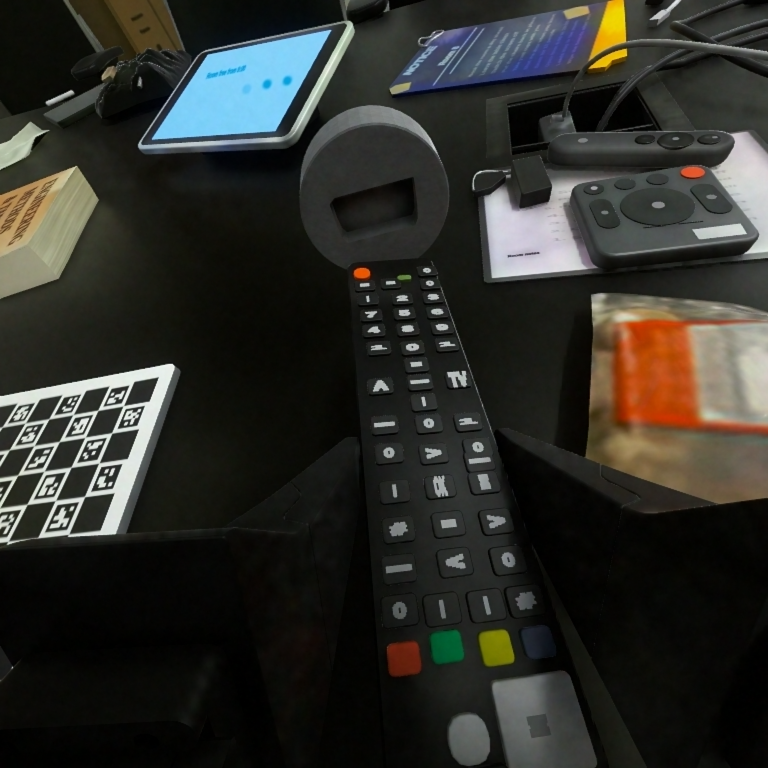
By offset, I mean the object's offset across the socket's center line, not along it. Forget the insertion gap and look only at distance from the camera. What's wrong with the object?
Too far from the camera.
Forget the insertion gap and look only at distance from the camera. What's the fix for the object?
Move it toward the camera.
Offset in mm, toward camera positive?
-12 mm
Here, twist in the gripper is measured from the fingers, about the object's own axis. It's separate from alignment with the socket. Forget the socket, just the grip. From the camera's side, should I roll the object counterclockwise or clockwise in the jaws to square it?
counterclockwise
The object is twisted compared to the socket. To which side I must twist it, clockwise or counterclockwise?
Counterclockwise
